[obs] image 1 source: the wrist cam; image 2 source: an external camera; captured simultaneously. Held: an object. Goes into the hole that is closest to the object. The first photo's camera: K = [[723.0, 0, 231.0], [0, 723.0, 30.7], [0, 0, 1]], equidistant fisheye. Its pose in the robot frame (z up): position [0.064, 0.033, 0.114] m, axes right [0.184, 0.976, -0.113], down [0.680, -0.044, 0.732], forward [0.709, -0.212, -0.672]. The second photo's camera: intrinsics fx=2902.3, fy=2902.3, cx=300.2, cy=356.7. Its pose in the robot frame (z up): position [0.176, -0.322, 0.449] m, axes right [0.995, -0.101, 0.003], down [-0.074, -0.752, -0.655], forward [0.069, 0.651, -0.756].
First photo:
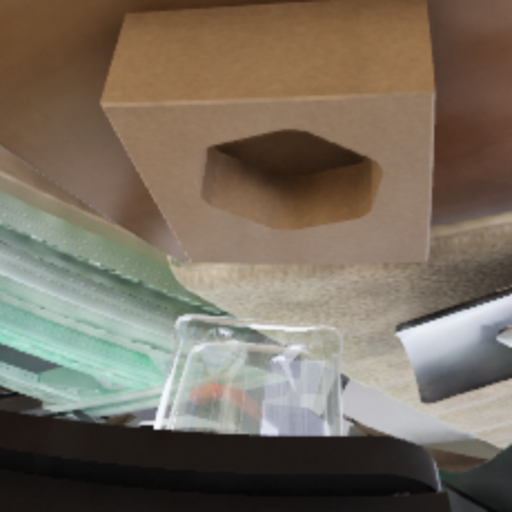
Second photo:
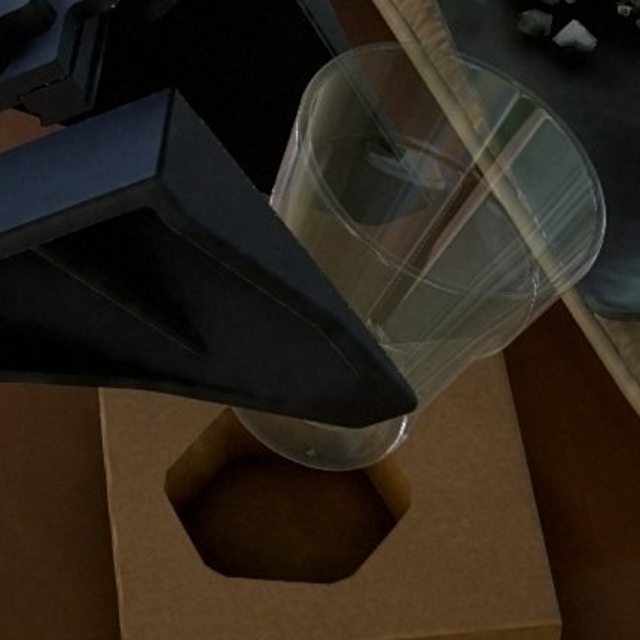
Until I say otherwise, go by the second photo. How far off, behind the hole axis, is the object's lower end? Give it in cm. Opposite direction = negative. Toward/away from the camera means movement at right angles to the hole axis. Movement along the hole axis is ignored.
-0.38
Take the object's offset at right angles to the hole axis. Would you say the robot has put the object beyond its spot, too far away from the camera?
No
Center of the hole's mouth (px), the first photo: (288, 185)
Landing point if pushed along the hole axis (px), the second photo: (310, 506)
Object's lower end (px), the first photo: (259, 322)
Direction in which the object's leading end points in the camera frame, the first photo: [0.10, -0.93, 0.35]
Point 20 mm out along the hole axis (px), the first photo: (281, 262)
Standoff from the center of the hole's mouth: 3.28 cm
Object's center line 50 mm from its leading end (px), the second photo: (425, 213)
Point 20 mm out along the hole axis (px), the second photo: (287, 420)
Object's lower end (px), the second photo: (311, 391)
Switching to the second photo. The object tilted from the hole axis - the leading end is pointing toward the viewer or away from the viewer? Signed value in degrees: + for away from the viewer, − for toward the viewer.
1
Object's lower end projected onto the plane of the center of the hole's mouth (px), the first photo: (272, 193)
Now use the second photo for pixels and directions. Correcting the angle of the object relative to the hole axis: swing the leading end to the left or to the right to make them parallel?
Right
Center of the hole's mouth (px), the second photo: (287, 489)
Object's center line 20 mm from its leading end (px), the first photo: (250, 411)
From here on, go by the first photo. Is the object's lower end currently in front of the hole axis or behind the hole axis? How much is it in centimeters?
Behind, 0.44 cm
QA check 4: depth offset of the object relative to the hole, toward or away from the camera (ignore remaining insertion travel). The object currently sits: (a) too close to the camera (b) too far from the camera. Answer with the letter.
b
